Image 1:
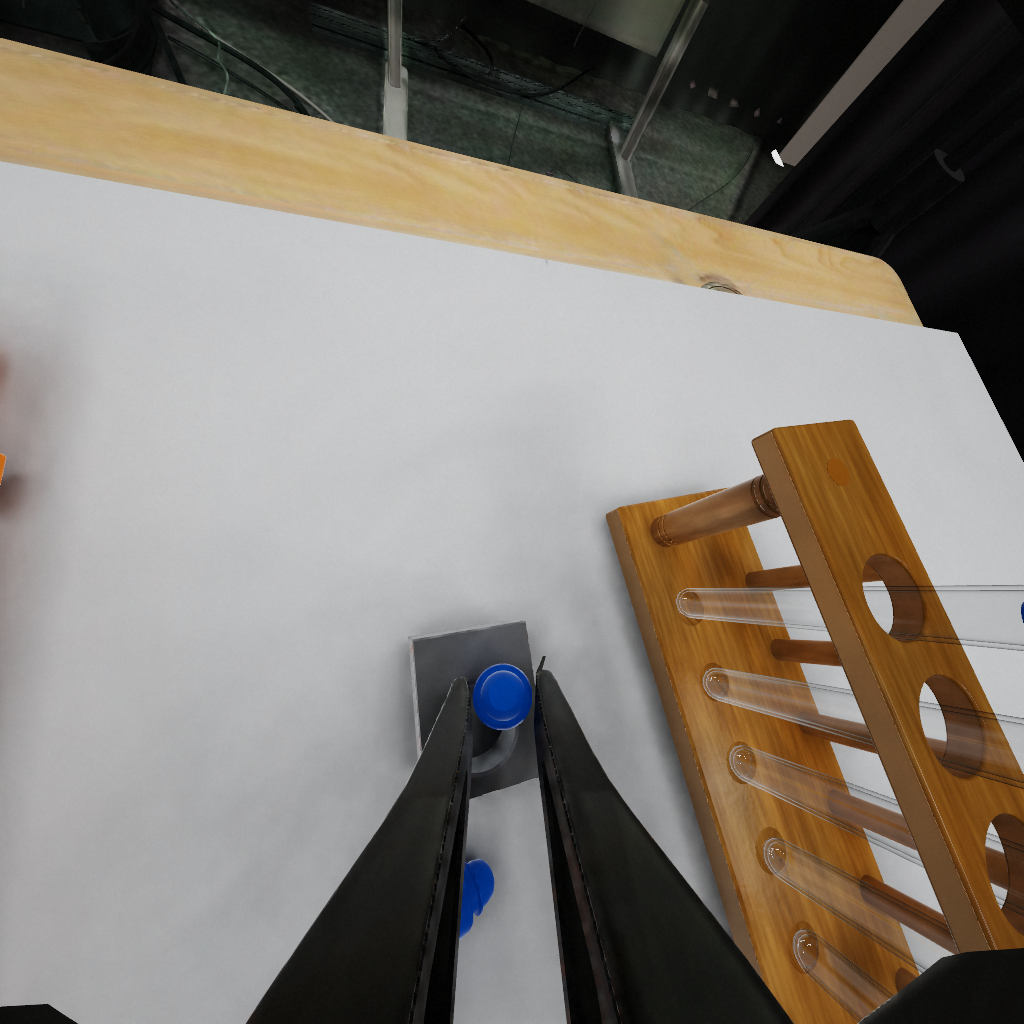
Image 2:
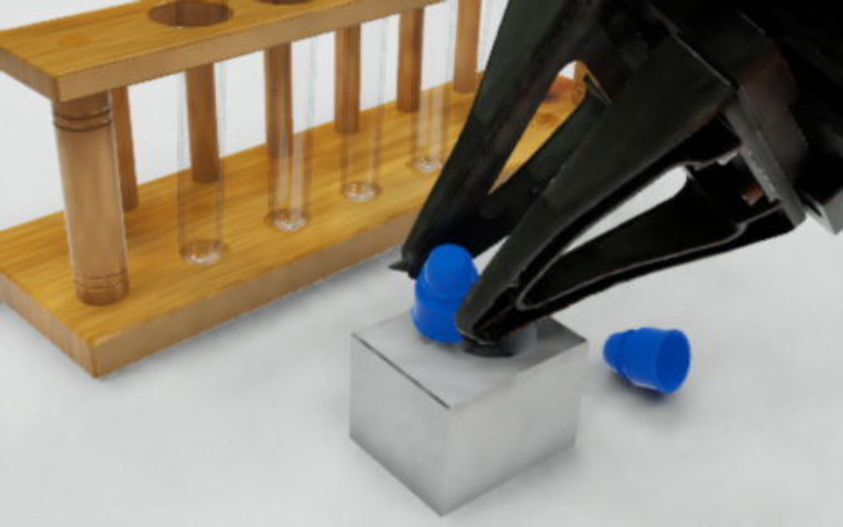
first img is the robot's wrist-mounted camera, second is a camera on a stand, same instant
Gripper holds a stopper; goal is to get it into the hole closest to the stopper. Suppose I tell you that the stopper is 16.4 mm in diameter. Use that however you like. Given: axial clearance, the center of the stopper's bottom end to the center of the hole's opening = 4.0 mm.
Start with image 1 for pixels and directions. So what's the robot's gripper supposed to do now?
Swing the stopper's rear end 14° to the right and 10° toward the bottom of the picture, pivoting on its leading end. Shift the stopper 5.5 mm to the left and 8.6 mm toward the bottom of the picture. Then slide it straight in.
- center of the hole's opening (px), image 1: (479, 728)
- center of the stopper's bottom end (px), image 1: (502, 696)
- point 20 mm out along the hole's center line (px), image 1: (497, 751)
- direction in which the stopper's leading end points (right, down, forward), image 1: [-0.04, 0.46, 0.89]
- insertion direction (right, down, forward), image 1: [-0.29, 0.28, 0.92]
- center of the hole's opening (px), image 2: (490, 331)
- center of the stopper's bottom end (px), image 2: (447, 314)
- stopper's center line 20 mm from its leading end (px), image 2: (450, 256)
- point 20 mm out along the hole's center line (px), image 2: (497, 256)
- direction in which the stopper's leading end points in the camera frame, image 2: [-0.01, 0.66, 0.75]
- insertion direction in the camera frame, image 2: [-0.04, 0.86, 0.51]
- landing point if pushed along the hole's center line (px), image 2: (446, 328)
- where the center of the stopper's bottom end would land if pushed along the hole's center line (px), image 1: (498, 693)
